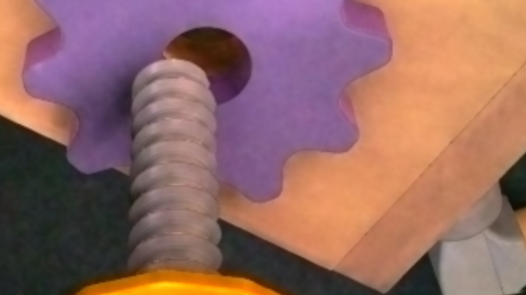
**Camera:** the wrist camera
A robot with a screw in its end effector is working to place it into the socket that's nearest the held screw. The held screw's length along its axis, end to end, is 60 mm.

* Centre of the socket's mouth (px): [205, 68]
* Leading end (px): [170, 85]
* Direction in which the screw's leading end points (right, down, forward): [0.00, -0.78, 0.62]
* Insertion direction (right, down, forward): [0.00, -0.67, 0.75]
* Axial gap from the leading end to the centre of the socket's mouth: 4 mm
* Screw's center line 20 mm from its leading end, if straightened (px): [172, 168]
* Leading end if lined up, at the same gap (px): [206, 84]
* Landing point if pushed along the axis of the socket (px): [170, 68]

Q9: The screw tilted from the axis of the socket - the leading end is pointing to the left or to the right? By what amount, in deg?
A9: 1 deg right

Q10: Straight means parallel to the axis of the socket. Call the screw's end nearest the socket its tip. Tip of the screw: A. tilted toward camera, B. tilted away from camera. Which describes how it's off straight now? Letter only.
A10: A

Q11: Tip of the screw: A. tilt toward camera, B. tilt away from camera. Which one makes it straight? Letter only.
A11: B
